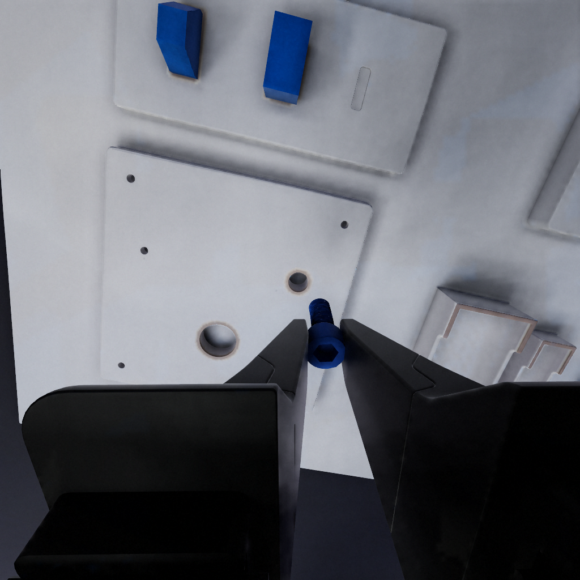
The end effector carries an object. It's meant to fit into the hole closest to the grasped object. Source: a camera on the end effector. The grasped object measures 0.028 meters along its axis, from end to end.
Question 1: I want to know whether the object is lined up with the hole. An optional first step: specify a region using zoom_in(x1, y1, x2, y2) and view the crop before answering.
zoom_in(260, 250, 390, 380)
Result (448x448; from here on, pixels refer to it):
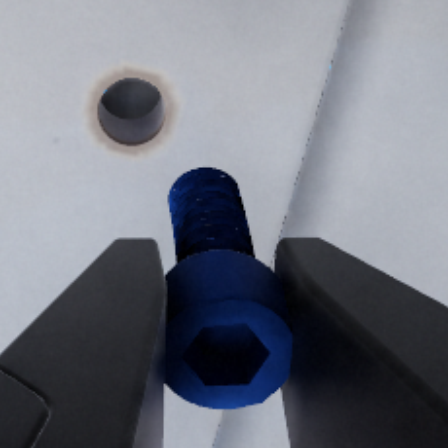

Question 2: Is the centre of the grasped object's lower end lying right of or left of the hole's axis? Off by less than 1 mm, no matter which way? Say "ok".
right

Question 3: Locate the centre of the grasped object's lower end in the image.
(204, 196)

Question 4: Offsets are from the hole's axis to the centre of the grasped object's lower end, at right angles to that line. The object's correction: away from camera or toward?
Toward the camera.

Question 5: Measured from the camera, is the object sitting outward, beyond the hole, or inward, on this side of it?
Outward

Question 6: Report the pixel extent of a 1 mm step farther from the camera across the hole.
7.1

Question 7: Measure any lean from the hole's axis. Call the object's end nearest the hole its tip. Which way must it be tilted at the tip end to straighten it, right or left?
left

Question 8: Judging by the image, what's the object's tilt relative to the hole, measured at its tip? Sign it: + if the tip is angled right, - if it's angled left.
2°

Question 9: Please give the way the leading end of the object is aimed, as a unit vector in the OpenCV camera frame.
[0.01, -0.45, 0.89]

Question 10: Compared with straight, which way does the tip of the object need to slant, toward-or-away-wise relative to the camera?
Away from the camera

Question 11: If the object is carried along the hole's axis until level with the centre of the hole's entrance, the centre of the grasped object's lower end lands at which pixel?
(185, 114)

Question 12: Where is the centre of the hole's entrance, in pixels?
(131, 112)
